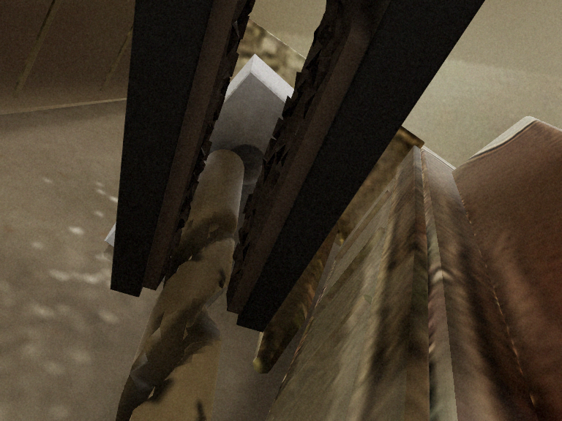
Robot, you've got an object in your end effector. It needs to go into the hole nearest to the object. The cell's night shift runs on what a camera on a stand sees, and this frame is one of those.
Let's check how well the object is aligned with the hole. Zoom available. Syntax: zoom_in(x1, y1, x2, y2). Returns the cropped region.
zoom_in(150, 120, 300, 270)
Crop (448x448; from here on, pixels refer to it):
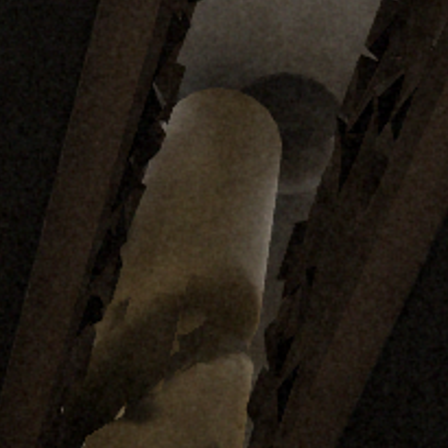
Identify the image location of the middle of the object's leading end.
(221, 143)
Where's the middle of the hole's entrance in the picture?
(285, 134)
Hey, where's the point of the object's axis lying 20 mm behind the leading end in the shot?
(200, 230)
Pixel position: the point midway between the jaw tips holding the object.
(171, 368)
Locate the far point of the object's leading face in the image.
(210, 199)
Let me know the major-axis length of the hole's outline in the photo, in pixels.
127
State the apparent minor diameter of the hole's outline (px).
119
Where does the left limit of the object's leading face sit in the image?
(160, 131)
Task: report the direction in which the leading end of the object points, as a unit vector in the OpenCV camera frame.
[-0.02, -0.39, 0.92]
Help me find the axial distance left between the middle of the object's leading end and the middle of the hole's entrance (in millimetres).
2.5
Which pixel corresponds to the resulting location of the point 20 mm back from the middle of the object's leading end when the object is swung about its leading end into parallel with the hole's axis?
(198, 234)
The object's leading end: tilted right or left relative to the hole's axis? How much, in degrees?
0.2° left
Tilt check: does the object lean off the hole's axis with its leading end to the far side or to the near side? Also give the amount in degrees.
1.1° to the far side
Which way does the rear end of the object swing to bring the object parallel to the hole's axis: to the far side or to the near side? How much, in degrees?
1.1° to the far side
